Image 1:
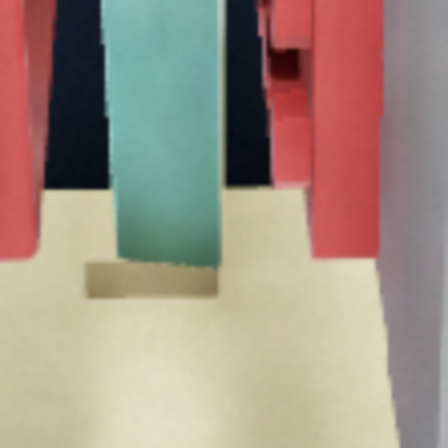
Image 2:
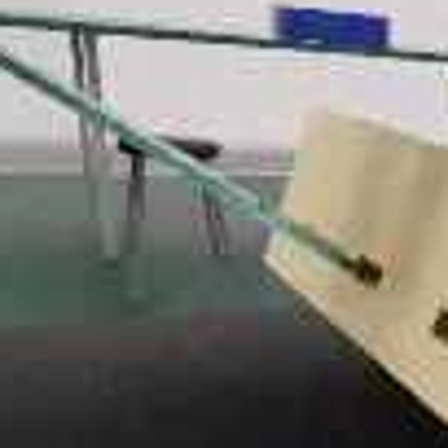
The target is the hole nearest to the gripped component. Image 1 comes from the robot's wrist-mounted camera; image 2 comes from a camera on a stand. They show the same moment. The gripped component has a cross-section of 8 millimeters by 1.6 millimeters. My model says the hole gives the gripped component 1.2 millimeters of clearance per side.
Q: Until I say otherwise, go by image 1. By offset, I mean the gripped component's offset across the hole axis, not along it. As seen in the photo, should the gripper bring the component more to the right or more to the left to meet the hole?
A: It should bring it more to the left.
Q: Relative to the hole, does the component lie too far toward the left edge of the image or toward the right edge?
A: It lies too far toward the right edge.
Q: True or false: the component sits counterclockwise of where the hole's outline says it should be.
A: False.
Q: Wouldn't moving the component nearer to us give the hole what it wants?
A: No
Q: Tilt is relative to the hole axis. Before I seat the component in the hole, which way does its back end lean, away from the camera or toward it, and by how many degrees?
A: Toward the camera, by 15 degrees.
